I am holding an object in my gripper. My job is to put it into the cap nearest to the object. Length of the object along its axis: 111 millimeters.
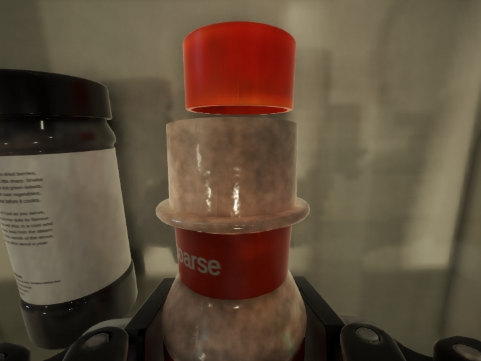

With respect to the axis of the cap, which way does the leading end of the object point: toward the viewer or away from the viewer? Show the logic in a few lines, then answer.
If it were straight, the object would be seen about 89° from end-on
It's seen about 83° from end-on
Its back end leans 89 - 83 = 6° toward the viewer, so its leading end points away from the viewer
Answer: away
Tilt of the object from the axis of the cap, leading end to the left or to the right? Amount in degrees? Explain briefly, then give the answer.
Leading end at [232, 127]
50 mm back along its center line: [234, 285]
If it were straight, that would be at [233, 276]
The difference has a component of 1.3 px to the right
At about 2.99 px/mm, that's 1.3 / 2.99 = 0.4 mm
Its back end leans asin(0.4 / 50) = 0° that way
Answer: 0 deg
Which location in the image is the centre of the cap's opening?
[239, 110]
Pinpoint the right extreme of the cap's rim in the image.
[286, 111]
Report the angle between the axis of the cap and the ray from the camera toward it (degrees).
85 deg
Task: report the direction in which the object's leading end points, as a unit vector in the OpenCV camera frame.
[-0.01, -0.99, -0.12]
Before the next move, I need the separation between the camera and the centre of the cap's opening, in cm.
9.4 cm
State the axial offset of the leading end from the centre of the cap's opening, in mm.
7.0 mm
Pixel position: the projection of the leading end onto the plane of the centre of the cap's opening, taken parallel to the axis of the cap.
[232, 102]
